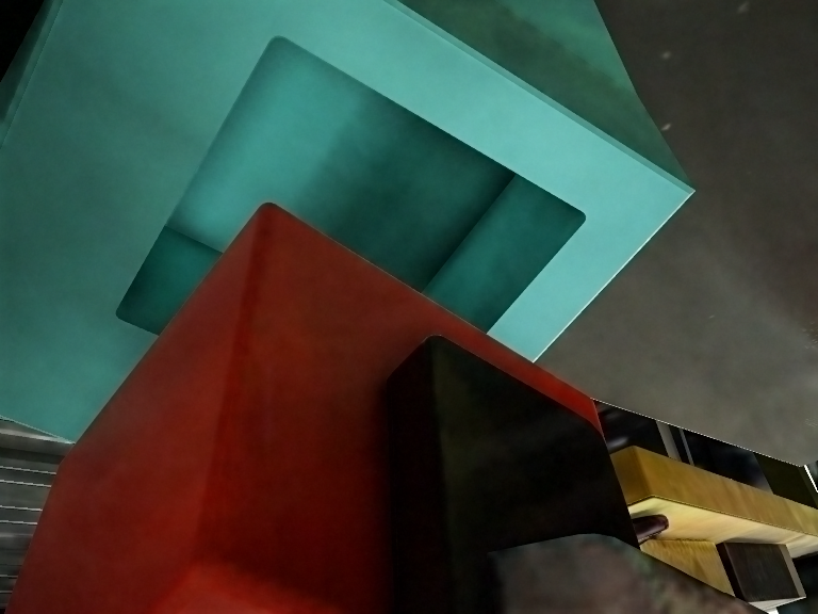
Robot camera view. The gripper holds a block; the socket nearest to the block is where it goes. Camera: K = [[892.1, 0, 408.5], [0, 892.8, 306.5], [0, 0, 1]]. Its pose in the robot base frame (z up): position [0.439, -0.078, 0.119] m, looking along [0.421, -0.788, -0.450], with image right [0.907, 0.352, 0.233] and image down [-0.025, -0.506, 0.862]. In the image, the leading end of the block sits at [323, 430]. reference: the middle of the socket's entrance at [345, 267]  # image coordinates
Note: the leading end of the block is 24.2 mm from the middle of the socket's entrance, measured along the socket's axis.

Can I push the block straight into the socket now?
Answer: Not yet. Roll the block 5° counterclockwise, as seen from its rear end. Move the block 2 mm right and 7 mm towards the camera. Then push it straight in.

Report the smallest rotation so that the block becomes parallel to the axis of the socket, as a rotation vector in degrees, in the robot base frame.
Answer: [0, 1, 0]

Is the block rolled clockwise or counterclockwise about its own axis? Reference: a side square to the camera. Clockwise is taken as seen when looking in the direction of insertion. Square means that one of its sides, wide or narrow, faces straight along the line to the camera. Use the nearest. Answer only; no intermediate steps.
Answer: Clockwise

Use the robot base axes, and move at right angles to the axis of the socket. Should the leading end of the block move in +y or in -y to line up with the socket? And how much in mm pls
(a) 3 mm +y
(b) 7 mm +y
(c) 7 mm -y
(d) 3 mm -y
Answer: b

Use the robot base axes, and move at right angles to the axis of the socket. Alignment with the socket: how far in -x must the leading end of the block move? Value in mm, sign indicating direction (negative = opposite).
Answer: -1
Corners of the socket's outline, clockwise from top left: [274, 31], [589, 216], [396, 436], [112, 316]
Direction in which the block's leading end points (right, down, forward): [-0.04, -0.60, 0.80]
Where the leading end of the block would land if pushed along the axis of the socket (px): [327, 308]
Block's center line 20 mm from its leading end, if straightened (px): [319, 570]
